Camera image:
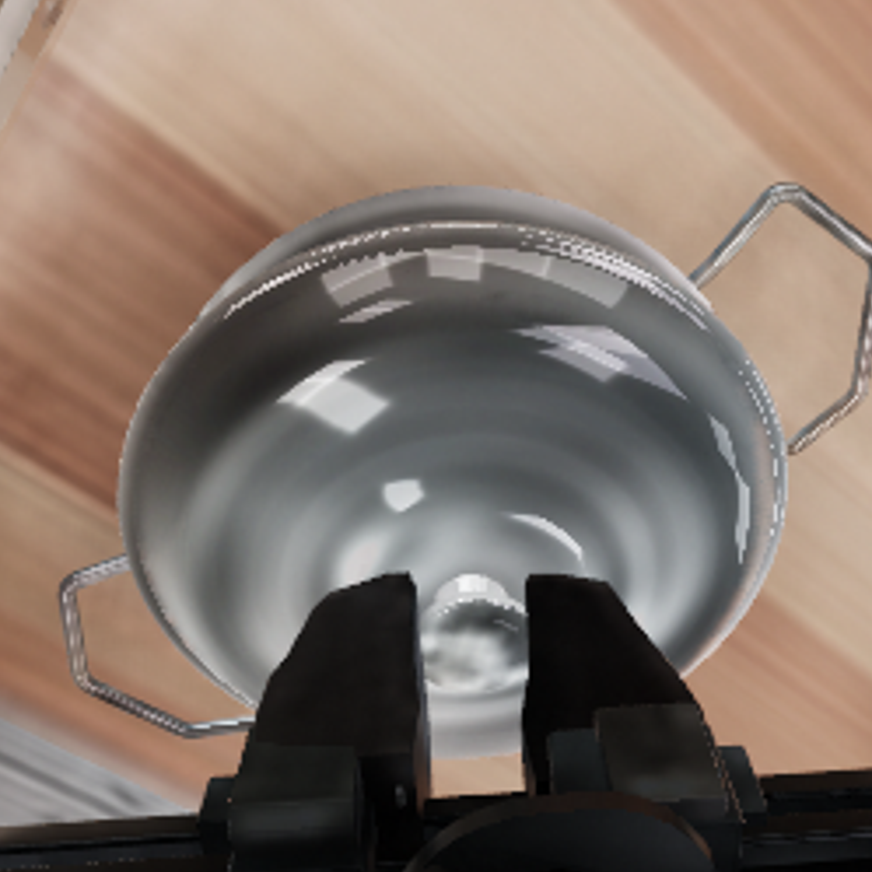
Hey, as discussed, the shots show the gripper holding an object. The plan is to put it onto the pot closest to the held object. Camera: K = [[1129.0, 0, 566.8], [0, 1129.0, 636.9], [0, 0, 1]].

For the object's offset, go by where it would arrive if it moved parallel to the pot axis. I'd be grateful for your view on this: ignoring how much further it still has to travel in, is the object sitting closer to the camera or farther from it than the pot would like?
closer
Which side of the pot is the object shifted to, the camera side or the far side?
The camera side, 4 mm.
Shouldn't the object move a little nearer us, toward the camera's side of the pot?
No
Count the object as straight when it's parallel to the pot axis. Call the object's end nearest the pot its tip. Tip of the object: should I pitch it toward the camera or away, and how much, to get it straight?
Away, 13°
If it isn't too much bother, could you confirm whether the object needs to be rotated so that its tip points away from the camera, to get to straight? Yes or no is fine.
Yes
